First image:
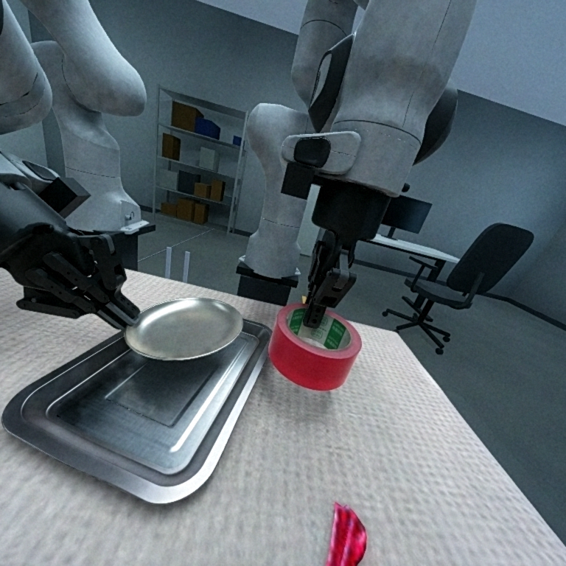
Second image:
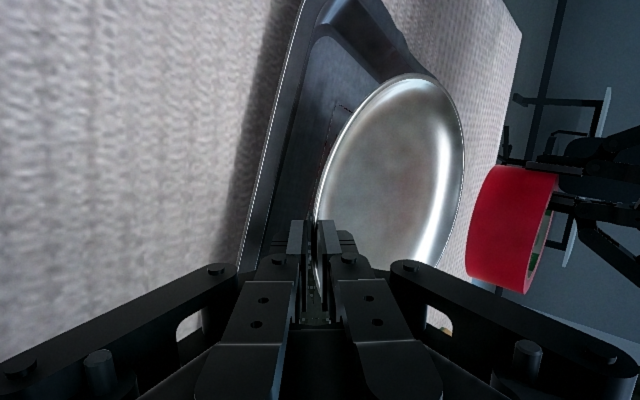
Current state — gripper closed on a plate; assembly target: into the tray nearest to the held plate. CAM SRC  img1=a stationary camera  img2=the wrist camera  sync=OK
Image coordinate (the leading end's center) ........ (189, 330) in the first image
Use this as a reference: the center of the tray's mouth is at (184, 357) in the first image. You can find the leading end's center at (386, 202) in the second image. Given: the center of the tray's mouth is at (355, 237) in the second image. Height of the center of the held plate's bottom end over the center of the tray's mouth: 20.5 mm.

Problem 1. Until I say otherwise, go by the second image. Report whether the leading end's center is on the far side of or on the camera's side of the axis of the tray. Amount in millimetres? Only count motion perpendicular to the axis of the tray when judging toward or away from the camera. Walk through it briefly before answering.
The second image: leading end at (386, 202), tray at (355, 237)
The first image: leading end at (189, 330), tray at (184, 357)
Let g be the gap along the axis, d the offset away from the second image's camera, and s the offset downward in the second image
s ≈ -25.3 mm
In the second image it looks 10.6 mm out along the axis: 0.87 g + 0.49 d + 0.03 s = 10.6
In the first image it looks 3.0 mm across the axis (right is positive): 0.83 d - 0.56 s = 3.0
Solving: g = 20.6 mm, d = -13.5 mm
=> Camera's side, 13.5 mm
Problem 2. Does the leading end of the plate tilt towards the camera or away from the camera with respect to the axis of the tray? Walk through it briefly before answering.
Leading end at (386, 202)
10 mm back along its center line: (401, 206)
If it were straight, that would be at (402, 206)
The difference has a component of 0.9 px towards the camera
At about 0.75 px/mm, that's 0.9 / 0.75 = 1.2 mm
Its back end leans asin(1.2 / 10) = 7° that way, so its leading end points away from the camera
=> Away
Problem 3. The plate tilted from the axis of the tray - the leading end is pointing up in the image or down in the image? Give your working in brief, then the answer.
Leading end at (386, 202)
10 mm back along its center line: (401, 206)
If it were straight, that would be at (402, 206)
The difference has a component of 0.7 px down in the image
At about 1.8 px/mm, that's 0.7 / 1.8 = 0.4 mm
Its back end leans asin(0.4 / 10) = 2° that way, so its leading end points up in the image
=> Up
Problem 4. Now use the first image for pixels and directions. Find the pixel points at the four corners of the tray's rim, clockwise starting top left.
(3, 410), (183, 299), (272, 331), (184, 498)
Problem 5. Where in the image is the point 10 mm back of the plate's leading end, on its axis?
(189, 323)
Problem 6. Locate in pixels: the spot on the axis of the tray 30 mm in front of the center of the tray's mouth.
(186, 337)
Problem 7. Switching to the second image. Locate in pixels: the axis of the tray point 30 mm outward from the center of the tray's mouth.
(398, 251)
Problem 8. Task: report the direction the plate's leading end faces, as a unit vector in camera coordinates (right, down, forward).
[-0.70, -0.22, 0.68]
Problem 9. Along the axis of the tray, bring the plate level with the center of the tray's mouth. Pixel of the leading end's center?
(356, 195)
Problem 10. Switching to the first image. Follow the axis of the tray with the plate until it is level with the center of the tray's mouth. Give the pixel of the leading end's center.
(188, 342)
